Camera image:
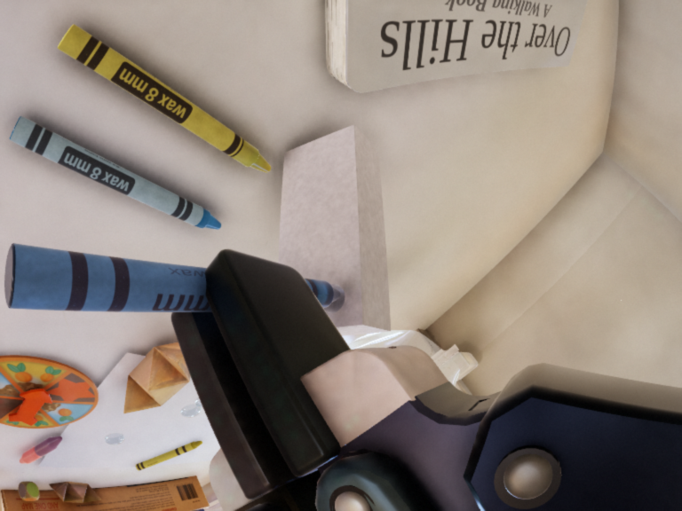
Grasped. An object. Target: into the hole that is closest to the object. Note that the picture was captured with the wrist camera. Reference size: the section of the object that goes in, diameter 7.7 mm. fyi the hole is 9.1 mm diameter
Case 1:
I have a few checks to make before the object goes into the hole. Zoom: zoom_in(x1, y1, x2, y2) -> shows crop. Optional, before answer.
zoom_in(300, 220, 400, 320)
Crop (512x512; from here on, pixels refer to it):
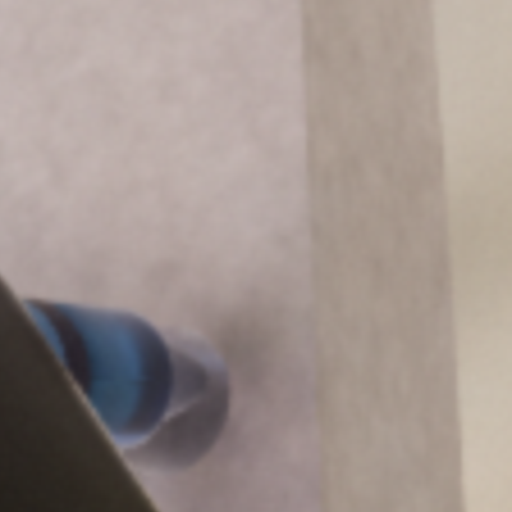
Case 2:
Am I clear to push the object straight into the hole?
Not yet. Swing the object's back end 9° up in the image and 7° away from the camera, pivoting on its leading end. Shift the object 1.7 mm down in the image and 1.6 mm away from the camera. Then slide it straight in.
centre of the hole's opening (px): (163, 400)
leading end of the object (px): (192, 380)
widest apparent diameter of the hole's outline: 153 px
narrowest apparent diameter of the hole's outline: 127 px
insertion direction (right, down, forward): [0.51, 0.28, 0.81]
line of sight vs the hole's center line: 34°
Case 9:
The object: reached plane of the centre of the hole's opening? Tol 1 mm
yes
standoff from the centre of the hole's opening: 0.2 mm
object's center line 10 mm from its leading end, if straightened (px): (96, 346)
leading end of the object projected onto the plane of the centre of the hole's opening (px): (194, 381)
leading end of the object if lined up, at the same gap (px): (162, 400)
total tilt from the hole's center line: 11°
